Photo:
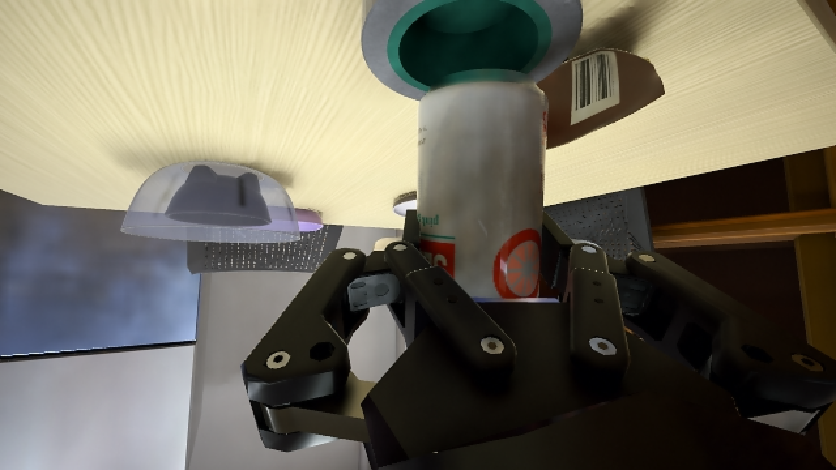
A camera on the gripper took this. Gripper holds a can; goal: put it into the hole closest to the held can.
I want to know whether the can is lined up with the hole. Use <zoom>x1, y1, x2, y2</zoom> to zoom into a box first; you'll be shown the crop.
<zoom>260, 0, 730, 470</zoom>
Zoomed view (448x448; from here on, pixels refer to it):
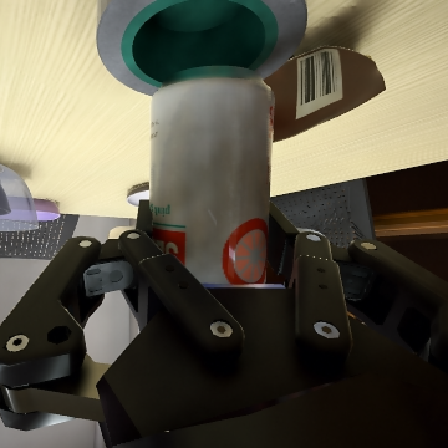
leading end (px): (210, 83)
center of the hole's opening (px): (196, 51)
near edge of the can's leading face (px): (210, 64)
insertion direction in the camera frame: [0.00, -0.99, 0.11]
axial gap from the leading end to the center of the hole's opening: 13.7 mm
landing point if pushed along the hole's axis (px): (210, 56)
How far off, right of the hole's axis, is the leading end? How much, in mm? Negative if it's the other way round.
6.1
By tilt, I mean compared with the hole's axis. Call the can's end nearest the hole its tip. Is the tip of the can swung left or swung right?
It's swung right.
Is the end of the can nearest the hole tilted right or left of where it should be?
right
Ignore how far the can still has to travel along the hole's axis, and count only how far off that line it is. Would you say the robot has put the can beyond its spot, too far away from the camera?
Yes
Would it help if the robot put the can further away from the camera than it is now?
No
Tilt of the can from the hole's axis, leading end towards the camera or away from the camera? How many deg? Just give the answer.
towards, 12°
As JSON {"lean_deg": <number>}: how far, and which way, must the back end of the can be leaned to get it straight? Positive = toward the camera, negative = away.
{"lean_deg": 12}
